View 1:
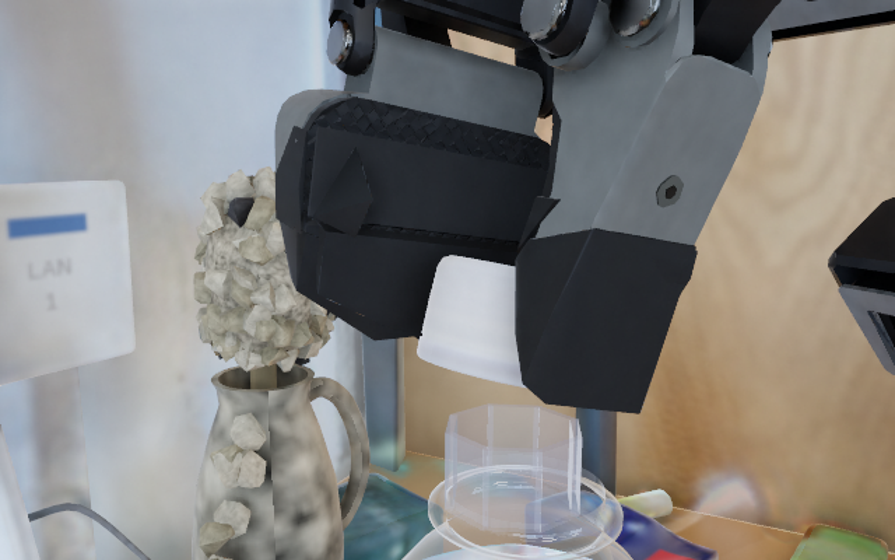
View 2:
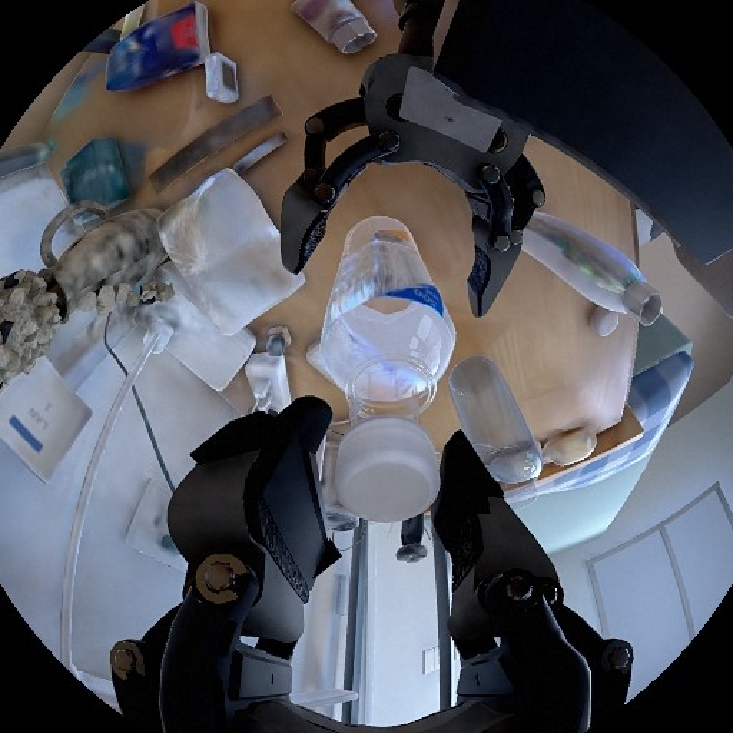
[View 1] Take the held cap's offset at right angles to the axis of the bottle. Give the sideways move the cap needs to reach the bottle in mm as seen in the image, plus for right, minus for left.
+1.9 mm
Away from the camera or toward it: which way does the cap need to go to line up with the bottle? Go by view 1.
away
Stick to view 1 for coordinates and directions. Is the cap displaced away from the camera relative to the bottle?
No
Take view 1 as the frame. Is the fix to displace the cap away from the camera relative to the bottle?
Yes
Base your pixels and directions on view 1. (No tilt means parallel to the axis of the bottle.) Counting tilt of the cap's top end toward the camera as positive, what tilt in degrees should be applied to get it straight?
10.2°
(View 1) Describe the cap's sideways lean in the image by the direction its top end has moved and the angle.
Right, 10.7°
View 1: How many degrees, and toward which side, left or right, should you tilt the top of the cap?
10.7 degrees, left
